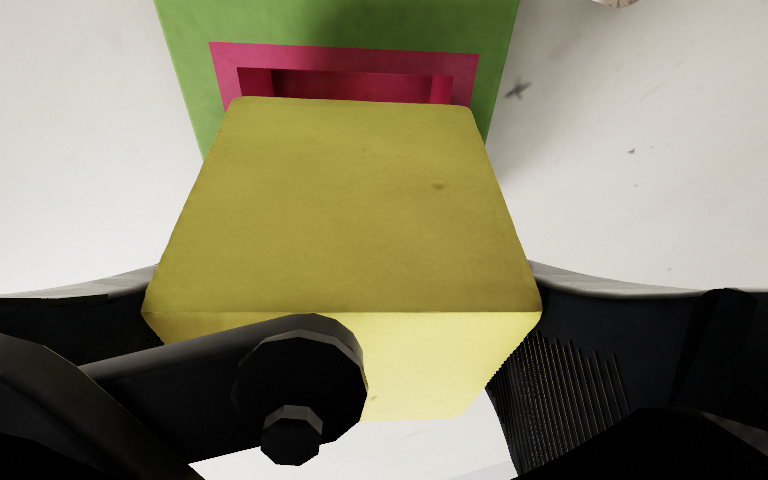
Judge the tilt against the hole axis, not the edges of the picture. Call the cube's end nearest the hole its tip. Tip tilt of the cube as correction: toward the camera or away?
As correction, the tip should be tilted 8° away from the camera.
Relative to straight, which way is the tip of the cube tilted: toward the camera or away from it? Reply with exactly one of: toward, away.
toward
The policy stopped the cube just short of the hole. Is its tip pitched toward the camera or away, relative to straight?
Its tip is pitched toward the camera.
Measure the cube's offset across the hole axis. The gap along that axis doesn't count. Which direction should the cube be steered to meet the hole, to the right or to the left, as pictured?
It should be steered to the left.
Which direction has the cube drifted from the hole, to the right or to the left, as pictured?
It has drifted to the right.
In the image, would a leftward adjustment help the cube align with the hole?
Yes
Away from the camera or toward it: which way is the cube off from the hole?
away
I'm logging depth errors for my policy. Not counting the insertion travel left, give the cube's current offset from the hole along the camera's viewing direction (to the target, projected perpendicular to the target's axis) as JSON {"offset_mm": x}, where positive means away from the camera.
{"offset_mm": 1.6}
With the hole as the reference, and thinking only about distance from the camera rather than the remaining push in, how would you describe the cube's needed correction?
Closer to the camera
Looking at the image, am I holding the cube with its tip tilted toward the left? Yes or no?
Yes
